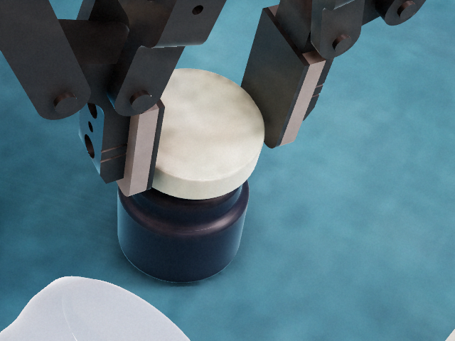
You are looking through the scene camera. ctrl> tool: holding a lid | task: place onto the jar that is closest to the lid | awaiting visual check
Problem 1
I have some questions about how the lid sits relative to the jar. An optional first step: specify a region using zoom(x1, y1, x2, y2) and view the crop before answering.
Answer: zoom(60, 0, 290, 230)
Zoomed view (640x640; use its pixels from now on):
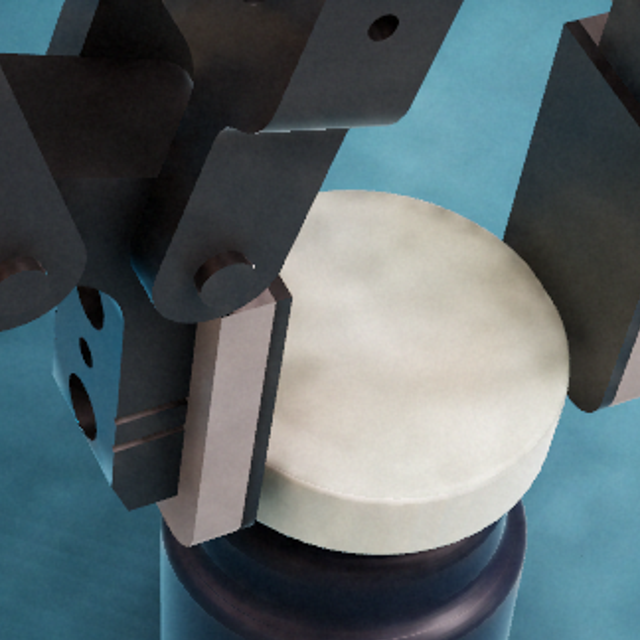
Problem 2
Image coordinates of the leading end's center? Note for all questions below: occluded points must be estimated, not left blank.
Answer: [362, 397]
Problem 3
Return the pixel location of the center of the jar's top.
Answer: [352, 450]
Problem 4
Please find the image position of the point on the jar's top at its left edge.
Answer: [190, 433]
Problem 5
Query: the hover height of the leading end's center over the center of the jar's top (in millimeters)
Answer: 8.3 mm
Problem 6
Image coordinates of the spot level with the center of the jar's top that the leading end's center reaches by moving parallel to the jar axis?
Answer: [357, 452]
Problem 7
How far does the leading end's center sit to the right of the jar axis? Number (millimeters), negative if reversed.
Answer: 0.5
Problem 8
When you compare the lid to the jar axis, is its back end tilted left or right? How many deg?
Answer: Right, 4 deg
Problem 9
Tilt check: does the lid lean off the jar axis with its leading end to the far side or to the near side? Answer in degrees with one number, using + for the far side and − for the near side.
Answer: 7
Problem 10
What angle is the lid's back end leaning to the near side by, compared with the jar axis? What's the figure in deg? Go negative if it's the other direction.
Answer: 7
